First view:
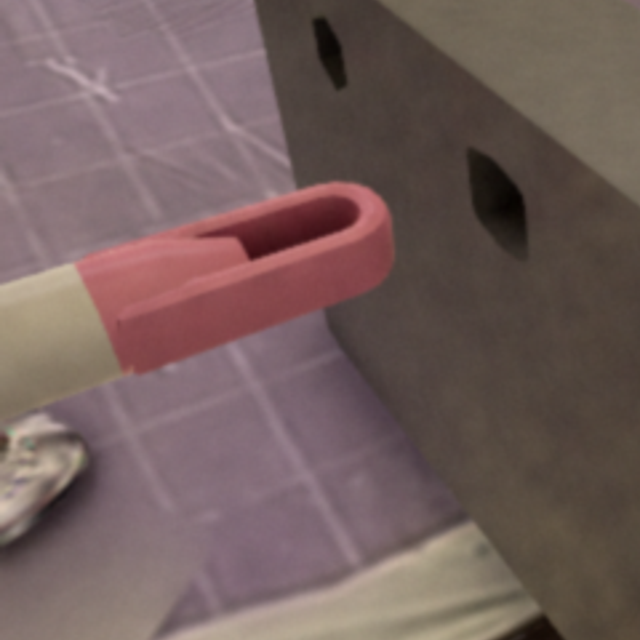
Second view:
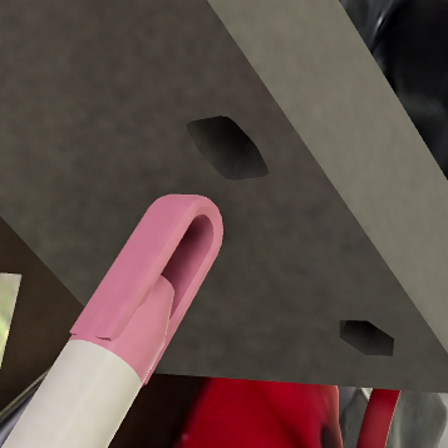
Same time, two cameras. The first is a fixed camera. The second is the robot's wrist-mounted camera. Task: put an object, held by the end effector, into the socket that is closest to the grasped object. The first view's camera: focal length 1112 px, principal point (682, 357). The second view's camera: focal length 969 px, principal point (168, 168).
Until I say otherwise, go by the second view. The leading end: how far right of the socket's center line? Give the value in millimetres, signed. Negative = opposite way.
0.7

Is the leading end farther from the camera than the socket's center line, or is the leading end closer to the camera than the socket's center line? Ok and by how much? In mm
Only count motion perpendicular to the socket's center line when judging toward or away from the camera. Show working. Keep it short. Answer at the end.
The second view: leading end at (199, 204), socket at (227, 149)
The first view: leading end at (387, 223), socket at (497, 204)
Let g be the gap along the axis, d the offset away from the second view's camera, and s the offset to the right in the second view
s ≈ 0.7 mm
In the second view it looks 10.3 mm out along the axis: 0.81 g + 0.59 d = 10.3
In the first view it looks -2.1 mm across the axis (down is positive): 1.0 d - 0.02 s = -2.1
Solving: g = 14.2 mm, d = -2.1 mm
So: Closer, 2.1 mm

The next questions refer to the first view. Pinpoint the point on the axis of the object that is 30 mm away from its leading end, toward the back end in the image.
(126, 310)

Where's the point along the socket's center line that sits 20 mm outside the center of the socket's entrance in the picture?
(347, 255)

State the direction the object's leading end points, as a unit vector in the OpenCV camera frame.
[0.80, -0.37, 0.47]

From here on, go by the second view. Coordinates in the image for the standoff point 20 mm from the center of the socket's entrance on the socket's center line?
(177, 232)

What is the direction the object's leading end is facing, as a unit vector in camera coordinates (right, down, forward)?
[0.45, -0.71, 0.54]

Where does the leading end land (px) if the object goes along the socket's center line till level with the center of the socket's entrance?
(234, 145)

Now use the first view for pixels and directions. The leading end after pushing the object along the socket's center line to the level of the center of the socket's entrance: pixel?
(493, 188)
